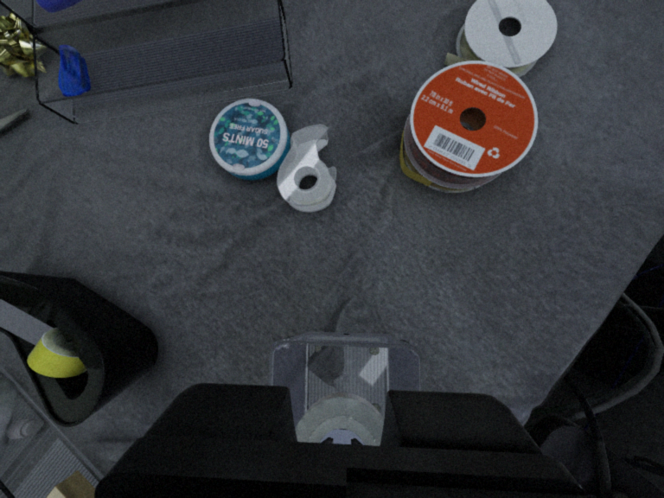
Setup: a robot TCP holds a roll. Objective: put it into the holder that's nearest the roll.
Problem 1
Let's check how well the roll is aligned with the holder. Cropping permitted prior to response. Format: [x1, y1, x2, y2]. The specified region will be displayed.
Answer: [180, 168, 510, 498]
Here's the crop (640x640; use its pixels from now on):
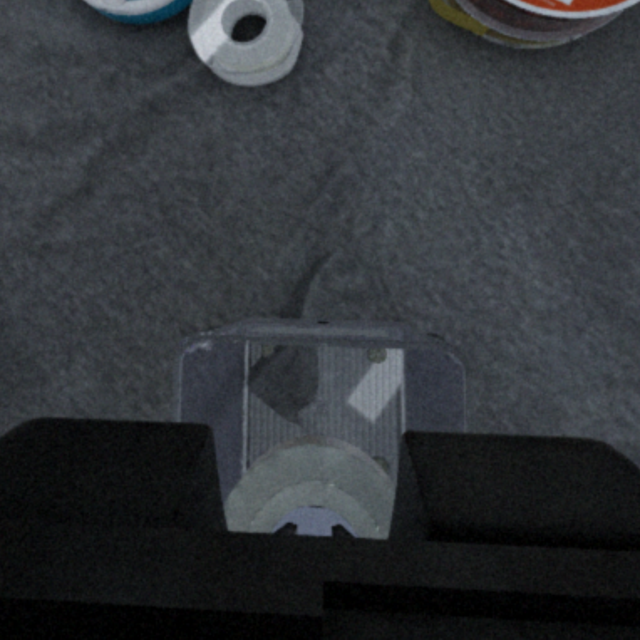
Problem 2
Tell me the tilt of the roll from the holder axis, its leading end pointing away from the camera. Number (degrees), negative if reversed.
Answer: 16
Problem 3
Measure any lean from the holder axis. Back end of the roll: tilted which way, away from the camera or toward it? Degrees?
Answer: Toward the camera, 16°
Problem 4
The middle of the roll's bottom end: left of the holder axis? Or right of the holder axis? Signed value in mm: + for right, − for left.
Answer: 0.2
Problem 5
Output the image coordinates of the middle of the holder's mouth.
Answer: [318, 497]
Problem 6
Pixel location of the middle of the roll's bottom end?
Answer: [316, 542]
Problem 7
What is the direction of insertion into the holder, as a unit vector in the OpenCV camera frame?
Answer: [0.08, 0.10, 0.99]
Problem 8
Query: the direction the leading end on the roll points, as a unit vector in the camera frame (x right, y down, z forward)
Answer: [0.08, 0.37, 0.92]
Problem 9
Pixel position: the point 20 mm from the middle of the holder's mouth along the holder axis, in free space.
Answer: [316, 538]
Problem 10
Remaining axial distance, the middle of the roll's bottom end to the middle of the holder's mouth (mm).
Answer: 20.8 mm
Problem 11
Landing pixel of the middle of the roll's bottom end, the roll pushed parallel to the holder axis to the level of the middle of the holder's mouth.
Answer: [318, 499]
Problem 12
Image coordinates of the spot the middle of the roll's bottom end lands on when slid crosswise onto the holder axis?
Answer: [316, 540]
